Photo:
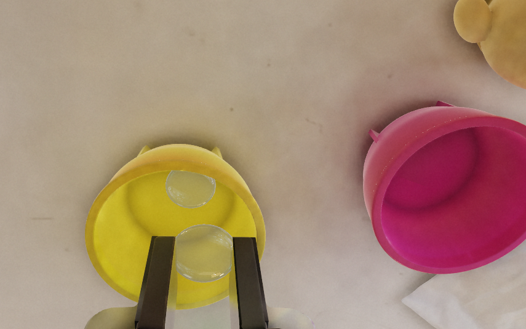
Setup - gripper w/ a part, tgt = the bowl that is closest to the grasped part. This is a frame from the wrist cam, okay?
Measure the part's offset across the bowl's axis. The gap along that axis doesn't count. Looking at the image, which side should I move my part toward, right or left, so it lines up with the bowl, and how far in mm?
Left, 9.1 mm

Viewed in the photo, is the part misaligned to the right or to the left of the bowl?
Right

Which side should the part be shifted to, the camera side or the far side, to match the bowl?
The far side, 2.9 mm.

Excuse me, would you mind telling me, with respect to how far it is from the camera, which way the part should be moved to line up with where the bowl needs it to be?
Farther from the camera
